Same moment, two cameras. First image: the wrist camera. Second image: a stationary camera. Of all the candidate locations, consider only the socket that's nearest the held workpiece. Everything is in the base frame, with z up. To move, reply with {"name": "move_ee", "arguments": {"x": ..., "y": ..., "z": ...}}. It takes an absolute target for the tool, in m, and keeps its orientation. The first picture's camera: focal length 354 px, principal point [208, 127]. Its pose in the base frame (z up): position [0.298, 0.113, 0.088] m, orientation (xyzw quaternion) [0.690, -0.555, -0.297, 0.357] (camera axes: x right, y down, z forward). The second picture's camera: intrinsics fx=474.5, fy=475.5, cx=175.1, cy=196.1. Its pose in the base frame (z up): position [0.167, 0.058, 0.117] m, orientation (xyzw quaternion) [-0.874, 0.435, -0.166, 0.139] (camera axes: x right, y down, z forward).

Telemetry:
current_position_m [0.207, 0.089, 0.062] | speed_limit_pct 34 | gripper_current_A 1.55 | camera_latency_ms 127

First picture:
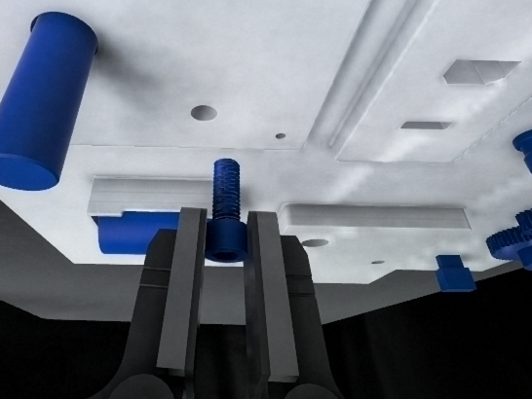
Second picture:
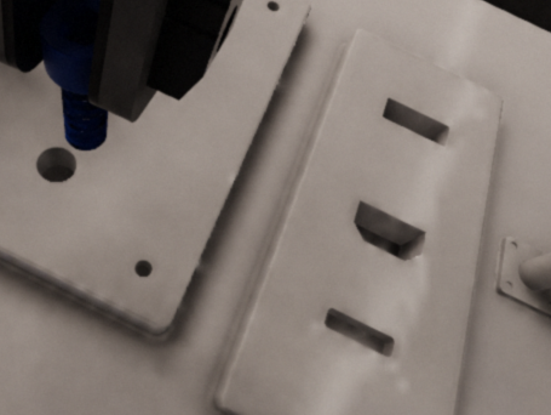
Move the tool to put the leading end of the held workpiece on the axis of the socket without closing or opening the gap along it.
{"name": "move_ee", "arguments": {"x": 0.205, "y": 0.096, "z": 0.062}}

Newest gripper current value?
1.55 A
